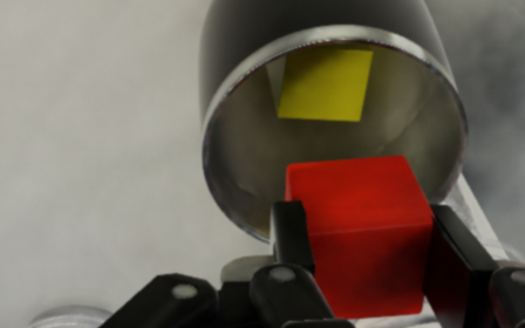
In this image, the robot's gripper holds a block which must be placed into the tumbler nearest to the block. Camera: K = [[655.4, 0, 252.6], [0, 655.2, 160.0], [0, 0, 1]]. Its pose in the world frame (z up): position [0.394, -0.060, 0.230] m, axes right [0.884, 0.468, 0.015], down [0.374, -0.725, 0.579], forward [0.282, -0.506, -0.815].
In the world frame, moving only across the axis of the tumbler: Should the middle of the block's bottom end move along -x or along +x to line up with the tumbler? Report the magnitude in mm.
7 mm -x

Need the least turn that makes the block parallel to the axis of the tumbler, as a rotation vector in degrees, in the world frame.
[3, 2, 0]

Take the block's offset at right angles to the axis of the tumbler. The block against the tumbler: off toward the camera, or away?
away

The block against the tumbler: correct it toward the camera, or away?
toward the camera

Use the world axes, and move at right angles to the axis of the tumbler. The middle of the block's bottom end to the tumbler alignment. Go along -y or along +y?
+y

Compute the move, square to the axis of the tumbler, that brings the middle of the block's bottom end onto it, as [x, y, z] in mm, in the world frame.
[-7.5, 8.9, 0.0]

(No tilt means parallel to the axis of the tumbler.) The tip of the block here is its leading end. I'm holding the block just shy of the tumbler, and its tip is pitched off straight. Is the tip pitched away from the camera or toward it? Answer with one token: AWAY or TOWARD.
AWAY

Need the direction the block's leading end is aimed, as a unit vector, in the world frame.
[0.03, -0.05, -1.00]

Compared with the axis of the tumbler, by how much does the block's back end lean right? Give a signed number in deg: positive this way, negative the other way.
1

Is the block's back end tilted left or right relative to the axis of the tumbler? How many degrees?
1° right
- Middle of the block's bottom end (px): [341, 198]
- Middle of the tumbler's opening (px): [334, 158]
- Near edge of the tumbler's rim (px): [311, 44]
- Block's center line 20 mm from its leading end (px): [351, 240]
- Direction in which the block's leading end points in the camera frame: [-0.01, -0.53, 0.85]
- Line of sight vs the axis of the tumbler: 36°
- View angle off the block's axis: 36°
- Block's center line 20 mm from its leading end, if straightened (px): [350, 243]
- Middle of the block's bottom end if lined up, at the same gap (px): [336, 167]
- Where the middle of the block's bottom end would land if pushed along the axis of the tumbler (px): [339, 188]
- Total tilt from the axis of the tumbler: 3°
